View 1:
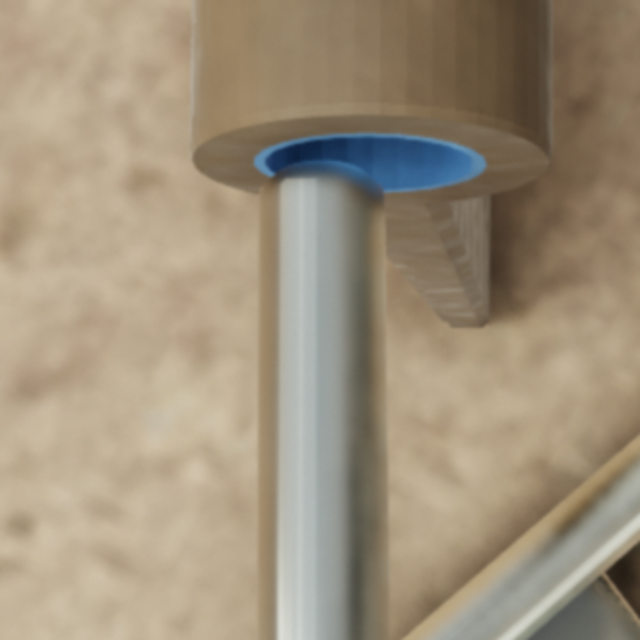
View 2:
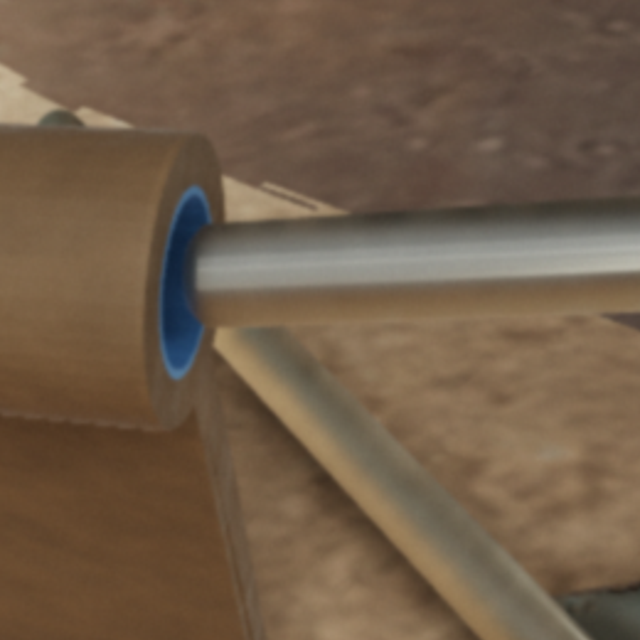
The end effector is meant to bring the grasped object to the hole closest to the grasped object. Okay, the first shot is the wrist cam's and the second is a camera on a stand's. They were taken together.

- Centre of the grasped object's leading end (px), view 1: (321, 177)
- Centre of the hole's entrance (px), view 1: (370, 165)
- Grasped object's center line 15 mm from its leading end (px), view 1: (322, 424)
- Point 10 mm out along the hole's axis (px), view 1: (368, 327)
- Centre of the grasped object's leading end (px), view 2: (194, 276)
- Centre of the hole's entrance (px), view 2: (186, 283)
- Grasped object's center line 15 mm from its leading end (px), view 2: (409, 265)
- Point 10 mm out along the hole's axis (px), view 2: (324, 293)
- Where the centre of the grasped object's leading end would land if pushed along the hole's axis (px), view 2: (172, 275)
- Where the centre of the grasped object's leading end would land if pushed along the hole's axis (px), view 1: (321, 150)

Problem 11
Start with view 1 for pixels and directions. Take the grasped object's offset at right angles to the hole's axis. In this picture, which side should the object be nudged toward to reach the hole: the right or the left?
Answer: It should be nudged toward the right.

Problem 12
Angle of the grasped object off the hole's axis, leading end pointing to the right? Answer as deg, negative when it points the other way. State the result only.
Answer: -1

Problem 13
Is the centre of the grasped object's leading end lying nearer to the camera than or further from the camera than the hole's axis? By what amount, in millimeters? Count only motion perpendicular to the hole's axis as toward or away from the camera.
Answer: 3 mm nearer

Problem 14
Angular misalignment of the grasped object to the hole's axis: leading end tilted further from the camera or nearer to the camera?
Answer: Further

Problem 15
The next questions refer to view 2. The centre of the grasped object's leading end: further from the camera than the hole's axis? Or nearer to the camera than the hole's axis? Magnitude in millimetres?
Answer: 4 mm nearer

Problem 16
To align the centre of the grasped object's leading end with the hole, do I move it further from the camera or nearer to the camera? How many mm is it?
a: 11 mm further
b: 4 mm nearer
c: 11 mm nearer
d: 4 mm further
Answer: d
